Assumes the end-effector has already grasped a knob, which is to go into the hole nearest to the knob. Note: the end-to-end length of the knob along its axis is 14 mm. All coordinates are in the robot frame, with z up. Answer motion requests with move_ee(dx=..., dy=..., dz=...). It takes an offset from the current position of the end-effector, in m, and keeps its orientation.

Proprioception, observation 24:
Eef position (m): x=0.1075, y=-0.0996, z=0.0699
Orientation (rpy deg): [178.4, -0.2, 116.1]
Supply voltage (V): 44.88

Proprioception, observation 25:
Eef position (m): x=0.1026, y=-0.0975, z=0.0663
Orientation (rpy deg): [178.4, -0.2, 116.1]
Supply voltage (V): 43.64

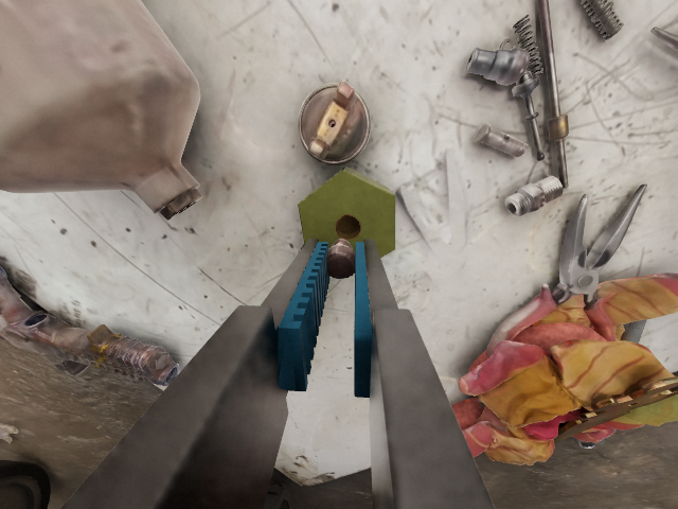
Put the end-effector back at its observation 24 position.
move_ee(dx=0.0049, dy=-0.0021, dz=0.0036)

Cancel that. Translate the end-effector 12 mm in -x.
move_ee(dx=-0.0120, dy=0.0000, dz=0.0000)
